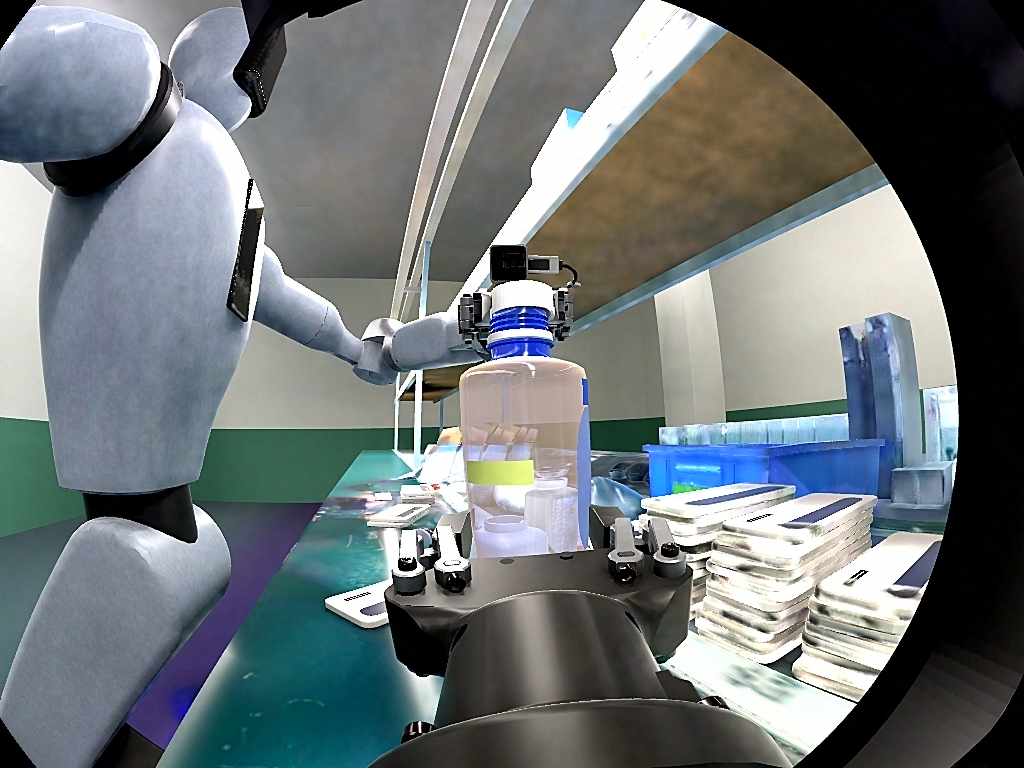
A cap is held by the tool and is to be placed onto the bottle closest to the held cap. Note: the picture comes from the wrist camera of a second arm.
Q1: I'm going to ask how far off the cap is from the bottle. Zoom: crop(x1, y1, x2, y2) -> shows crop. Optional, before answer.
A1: crop(470, 250, 580, 360)
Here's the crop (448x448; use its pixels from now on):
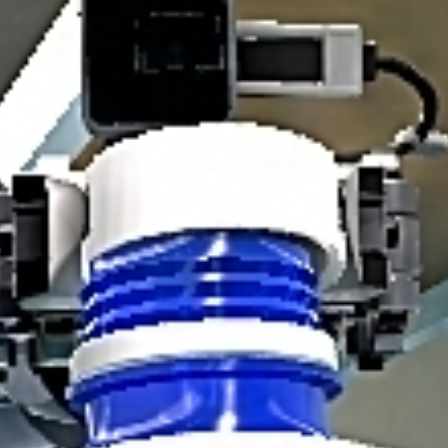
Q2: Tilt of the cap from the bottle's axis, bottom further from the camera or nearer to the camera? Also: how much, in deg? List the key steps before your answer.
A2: Bottom at x=214, y=273
10 mm back along its center line: x=211, y=207
If it were straight, that would be at x=211, y=205
The difference has a component of 1.5 px further from the camera
At about 2.11 px/mm, that's 1.5 / 2.11 = 0.7 mm
Its top leans asin(0.7 / 10) = 4° that way, so its bottom points nearer to the camera
So: 4° nearer
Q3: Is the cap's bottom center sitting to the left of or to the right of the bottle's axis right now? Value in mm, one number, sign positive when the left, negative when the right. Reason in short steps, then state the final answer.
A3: Bottom at x=214, y=273, bottle at x=198, y=265
Gap along the axis ≈ 2.0 mm
Pushed straight on, it lands at x=215, y=287
Its miss has a component of 15.7 px to the right
Scale that way ≈ 7.35 px/mm
Offset = 15.7 / 7.35 = 2.1 mm
So: -2.1
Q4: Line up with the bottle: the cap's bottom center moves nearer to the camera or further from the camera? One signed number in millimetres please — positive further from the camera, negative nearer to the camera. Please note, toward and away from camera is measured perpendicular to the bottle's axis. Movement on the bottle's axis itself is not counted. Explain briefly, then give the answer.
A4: Bottom at x=214, y=273, bottle at x=198, y=265
Gap along the axis ≈ 2.0 mm
Pushed straight on, it lands at x=215, y=287
Its miss has a component of 23.2 px further from the camera
Scale that way ≈ 1.91 px/mm
Offset = 23.2 / 1.91 = 12.1 mm
So: -12.1
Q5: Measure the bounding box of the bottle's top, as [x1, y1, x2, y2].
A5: [85, 232, 310, 293]
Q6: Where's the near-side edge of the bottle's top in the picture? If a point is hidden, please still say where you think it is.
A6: x=196, y=232
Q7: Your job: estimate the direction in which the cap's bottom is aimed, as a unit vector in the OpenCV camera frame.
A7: [0.04, 0.98, -0.18]
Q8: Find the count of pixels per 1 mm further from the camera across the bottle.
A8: 2.0
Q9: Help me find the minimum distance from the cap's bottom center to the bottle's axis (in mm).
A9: 12.3
